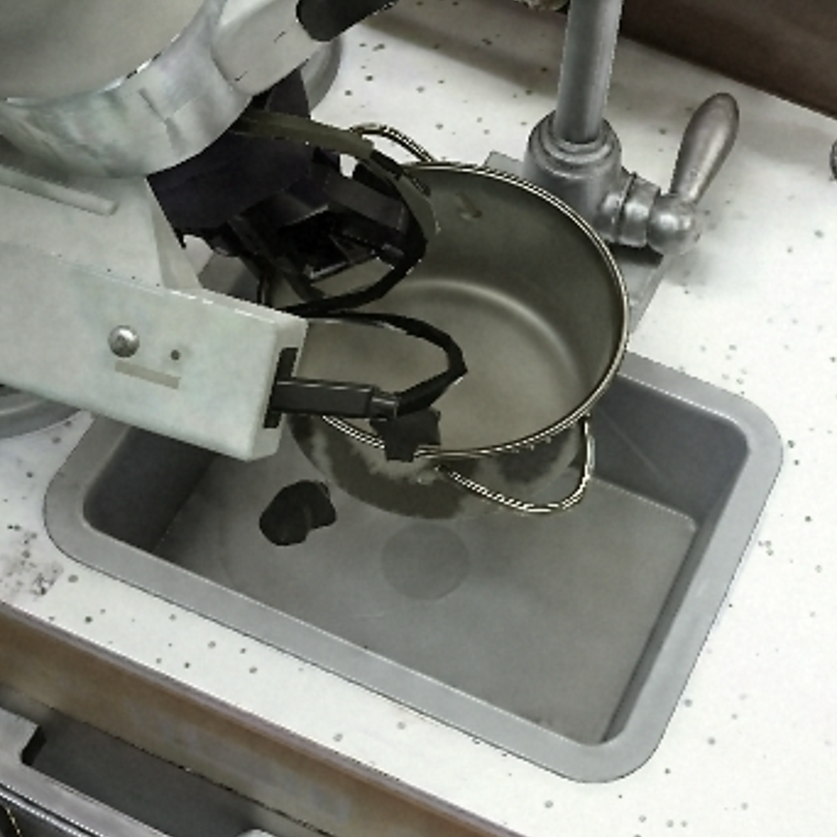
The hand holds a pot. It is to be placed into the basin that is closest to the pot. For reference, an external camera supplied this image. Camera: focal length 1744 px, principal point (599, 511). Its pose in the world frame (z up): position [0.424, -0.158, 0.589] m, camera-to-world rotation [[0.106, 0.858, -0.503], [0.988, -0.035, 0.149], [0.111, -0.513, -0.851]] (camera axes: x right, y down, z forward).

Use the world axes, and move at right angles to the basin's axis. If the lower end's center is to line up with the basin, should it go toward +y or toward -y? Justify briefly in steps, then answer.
Move to the right ≈ -2.3 mm, along [0.10, 0.99, 0.00]
Move further from the camera ≈ -13.7 mm, along [-0.99, 0.10, 0.00]
y: -2.3 × 0.99 + -13.7 × 0.1 = -3.6 mm
=> -y

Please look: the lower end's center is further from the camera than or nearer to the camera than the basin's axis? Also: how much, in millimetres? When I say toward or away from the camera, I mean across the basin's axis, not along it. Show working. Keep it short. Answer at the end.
Lower end at (437, 398), basin at (427, 472)
Gap along the axis ≈ 32.2 mm
Pushed straight in, it lands at (434, 444)
Its miss has a component of 29.1 px further from the camera
Scale that way ≈ 2.12 px/mm
Offset = 29.1 / 2.12 = 13.7 mm
=> 13.7 mm further

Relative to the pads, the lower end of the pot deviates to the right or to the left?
left

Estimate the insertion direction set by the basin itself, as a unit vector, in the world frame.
[0.00, 0.00, -1.00]

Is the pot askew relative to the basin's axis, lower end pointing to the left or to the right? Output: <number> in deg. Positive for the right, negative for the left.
-1

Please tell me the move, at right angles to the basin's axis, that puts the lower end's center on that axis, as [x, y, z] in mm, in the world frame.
[13.4, -3.7, 0.0]

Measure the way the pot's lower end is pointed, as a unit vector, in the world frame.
[-0.02, -0.02, -1.00]
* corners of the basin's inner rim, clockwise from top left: (269, 229), (760, 430), (612, 757), (65, 518)
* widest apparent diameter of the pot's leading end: 273 px
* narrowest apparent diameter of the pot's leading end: 224 px
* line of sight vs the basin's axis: 32 degrees
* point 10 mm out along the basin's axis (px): (428, 459)
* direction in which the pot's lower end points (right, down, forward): [-0.13, 0.50, 0.86]
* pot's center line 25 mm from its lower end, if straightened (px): (439, 360)
